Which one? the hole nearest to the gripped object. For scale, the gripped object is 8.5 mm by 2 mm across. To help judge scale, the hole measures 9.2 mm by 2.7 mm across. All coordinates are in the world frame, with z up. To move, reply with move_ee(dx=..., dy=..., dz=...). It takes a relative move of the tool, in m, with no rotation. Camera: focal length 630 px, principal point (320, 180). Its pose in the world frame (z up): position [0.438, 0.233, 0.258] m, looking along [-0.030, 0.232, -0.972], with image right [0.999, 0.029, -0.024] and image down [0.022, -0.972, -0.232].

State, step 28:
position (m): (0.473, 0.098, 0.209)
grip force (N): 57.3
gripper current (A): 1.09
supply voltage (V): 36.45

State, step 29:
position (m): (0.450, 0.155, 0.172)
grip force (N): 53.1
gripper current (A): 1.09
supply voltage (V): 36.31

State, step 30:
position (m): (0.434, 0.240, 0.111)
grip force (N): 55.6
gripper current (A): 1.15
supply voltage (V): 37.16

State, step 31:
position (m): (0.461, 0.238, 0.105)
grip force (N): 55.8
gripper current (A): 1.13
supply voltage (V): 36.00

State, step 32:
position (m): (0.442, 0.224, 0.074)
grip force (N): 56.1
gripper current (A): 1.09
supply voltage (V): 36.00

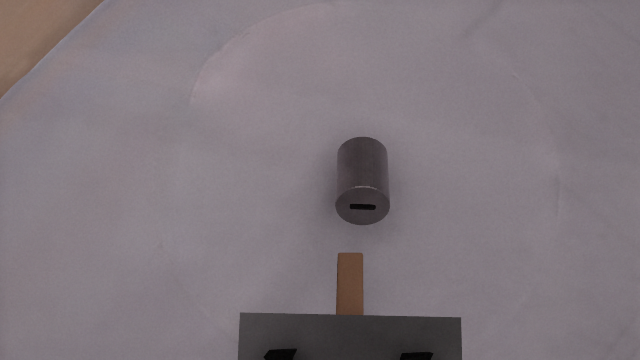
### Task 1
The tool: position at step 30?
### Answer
(0.434, 0.240, 0.111)
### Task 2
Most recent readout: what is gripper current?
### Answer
1.09 A
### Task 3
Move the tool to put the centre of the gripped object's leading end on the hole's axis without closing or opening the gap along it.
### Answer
move_ee(dx=0.004, dy=0.003, dz=0.005)
